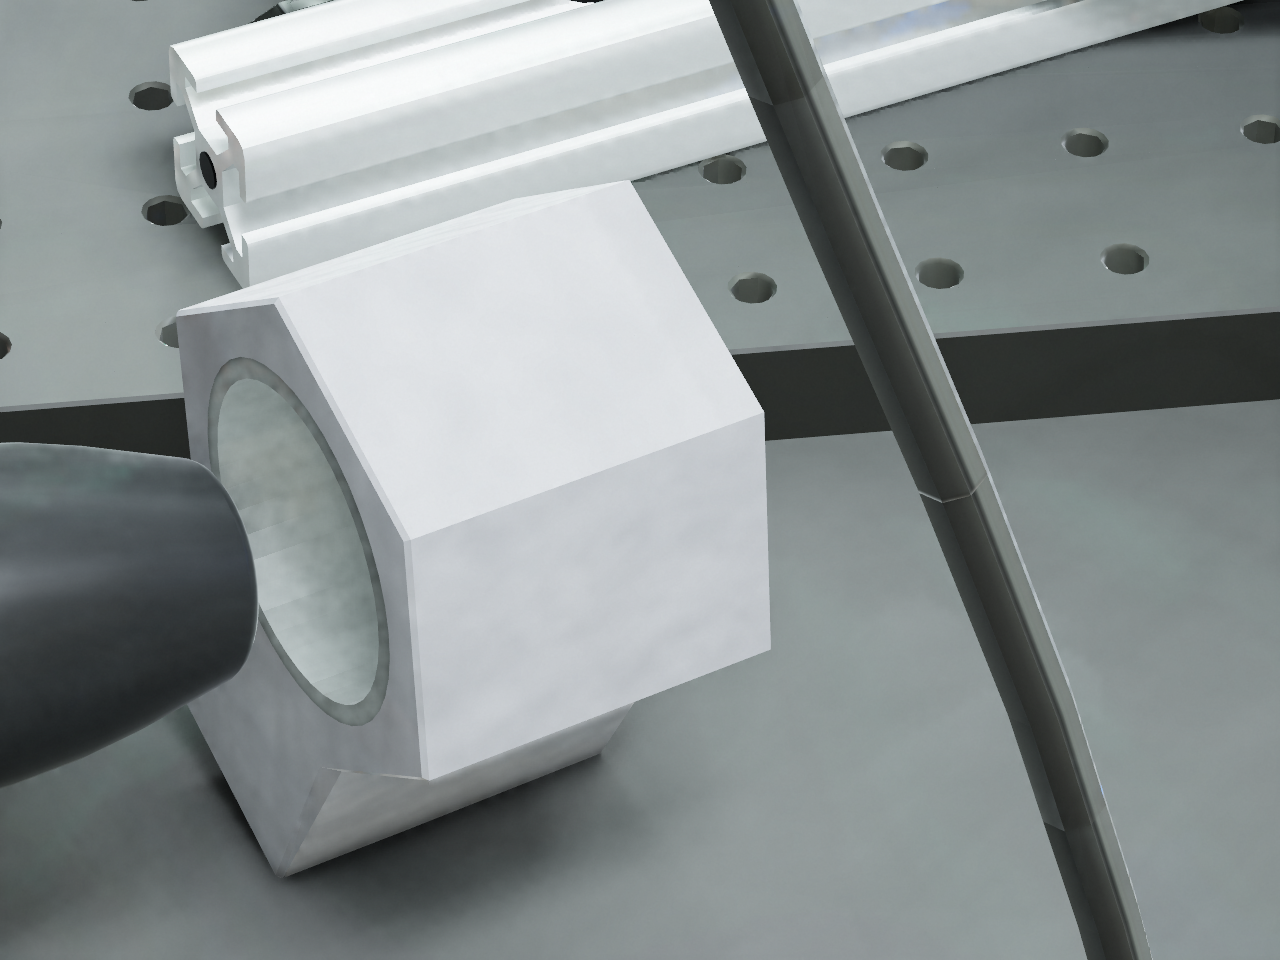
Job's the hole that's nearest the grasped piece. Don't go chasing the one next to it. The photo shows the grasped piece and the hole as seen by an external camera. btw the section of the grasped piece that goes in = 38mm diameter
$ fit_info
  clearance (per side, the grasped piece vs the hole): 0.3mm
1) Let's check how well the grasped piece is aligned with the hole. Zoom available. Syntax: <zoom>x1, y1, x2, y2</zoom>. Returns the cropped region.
<zoom>0, 270, 670, 940</zoom>
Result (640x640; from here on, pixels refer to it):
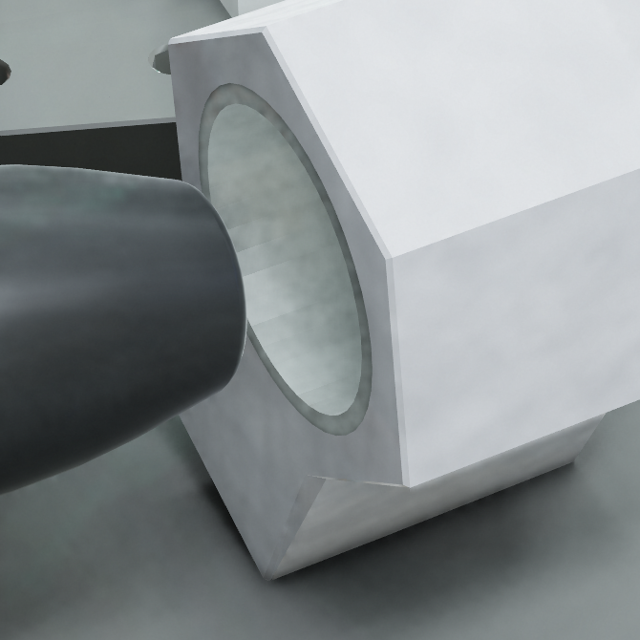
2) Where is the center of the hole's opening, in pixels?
(283, 260)
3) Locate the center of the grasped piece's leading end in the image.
(205, 284)
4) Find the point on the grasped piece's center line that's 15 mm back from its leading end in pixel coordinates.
(87, 308)
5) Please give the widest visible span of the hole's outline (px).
327
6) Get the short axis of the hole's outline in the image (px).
113
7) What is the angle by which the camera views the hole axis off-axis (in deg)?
70
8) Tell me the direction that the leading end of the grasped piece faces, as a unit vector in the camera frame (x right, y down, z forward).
[0.86, -0.17, 0.49]
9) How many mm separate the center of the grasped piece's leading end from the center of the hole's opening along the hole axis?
10.1 mm
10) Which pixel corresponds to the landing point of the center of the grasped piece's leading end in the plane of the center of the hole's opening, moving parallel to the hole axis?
(281, 256)
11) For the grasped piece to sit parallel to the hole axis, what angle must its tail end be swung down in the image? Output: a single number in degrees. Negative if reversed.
8
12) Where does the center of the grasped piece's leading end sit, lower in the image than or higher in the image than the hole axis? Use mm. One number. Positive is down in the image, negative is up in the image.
-0.4
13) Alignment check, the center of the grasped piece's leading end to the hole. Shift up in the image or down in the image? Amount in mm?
0.4 mm down
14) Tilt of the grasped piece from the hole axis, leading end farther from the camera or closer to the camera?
farther
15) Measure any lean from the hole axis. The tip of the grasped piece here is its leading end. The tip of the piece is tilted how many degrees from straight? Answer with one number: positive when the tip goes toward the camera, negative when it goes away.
-5°
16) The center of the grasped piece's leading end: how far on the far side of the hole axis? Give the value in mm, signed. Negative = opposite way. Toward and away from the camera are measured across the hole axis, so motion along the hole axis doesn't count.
0.0
